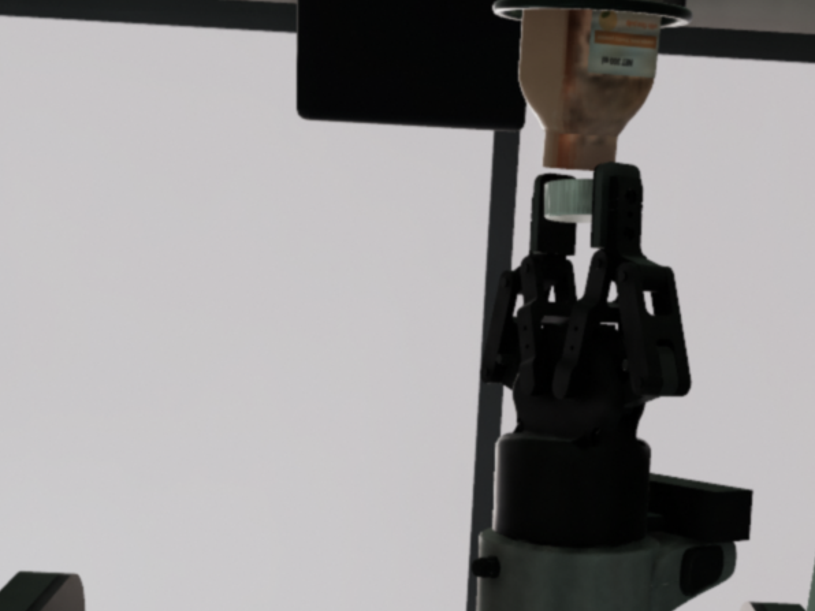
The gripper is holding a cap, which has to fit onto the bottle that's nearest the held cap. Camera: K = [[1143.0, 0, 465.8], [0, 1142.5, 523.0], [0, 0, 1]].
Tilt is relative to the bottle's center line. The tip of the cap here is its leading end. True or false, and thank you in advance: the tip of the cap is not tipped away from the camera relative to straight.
False

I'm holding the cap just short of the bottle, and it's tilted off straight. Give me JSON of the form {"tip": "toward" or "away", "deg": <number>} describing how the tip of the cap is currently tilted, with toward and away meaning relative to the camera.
{"tip": "away", "deg": 10}

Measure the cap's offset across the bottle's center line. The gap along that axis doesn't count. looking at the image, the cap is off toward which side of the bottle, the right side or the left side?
the right side

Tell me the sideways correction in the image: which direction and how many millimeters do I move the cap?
Left, 6 mm

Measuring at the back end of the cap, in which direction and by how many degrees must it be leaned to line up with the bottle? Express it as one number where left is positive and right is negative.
+3°

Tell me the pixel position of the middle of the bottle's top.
(577, 168)

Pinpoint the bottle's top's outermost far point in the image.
(578, 167)

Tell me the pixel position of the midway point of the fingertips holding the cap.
(585, 183)

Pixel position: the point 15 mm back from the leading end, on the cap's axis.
(587, 217)

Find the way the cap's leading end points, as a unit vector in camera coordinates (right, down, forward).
[0.02, -0.99, -0.16]

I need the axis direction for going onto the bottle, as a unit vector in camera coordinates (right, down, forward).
[0.05, -0.94, -0.33]

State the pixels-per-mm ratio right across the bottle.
2.1

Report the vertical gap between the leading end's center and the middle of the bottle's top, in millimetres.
6 mm

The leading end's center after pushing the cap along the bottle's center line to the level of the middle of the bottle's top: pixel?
(589, 170)

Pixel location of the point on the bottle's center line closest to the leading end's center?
(576, 183)

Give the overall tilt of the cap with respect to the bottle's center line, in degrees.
10 deg
